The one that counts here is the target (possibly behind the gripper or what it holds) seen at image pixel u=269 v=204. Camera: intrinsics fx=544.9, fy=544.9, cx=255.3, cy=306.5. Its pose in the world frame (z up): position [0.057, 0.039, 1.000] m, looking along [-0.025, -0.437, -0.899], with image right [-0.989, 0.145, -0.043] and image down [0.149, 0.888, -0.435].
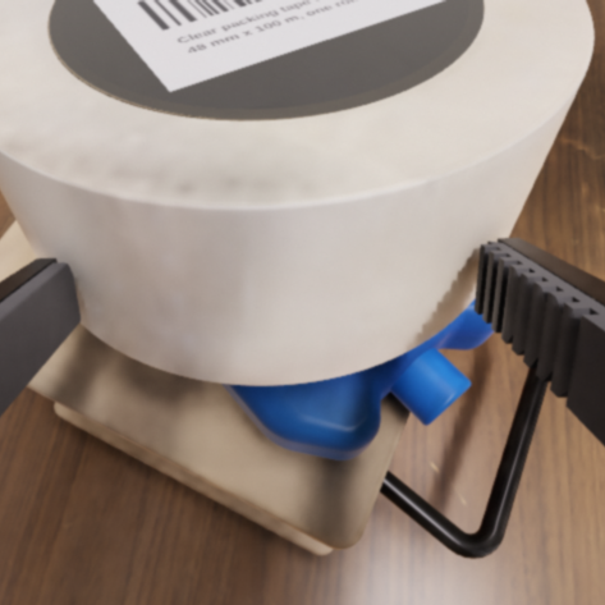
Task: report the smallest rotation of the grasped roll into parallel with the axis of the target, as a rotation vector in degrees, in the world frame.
[-11, 2, 0]
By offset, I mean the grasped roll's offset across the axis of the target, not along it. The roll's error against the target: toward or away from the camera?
Toward
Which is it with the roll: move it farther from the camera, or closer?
Move it farther from the camera, 6.3 mm.
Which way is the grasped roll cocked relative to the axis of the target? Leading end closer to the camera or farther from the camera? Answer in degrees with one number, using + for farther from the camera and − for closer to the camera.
-11
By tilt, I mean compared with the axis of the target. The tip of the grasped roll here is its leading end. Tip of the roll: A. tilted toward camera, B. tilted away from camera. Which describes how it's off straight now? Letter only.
A
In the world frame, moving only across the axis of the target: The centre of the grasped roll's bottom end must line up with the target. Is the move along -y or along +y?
-y
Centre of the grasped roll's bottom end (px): (268,189)
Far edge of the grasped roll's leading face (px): (264,67)
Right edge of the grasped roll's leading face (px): (497,181)
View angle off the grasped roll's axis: 49°
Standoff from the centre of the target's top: 15.1 mm
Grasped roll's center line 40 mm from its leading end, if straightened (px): (264,61)
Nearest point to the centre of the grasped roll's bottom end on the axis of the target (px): (268,170)
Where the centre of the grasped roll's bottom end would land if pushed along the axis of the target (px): (269,222)
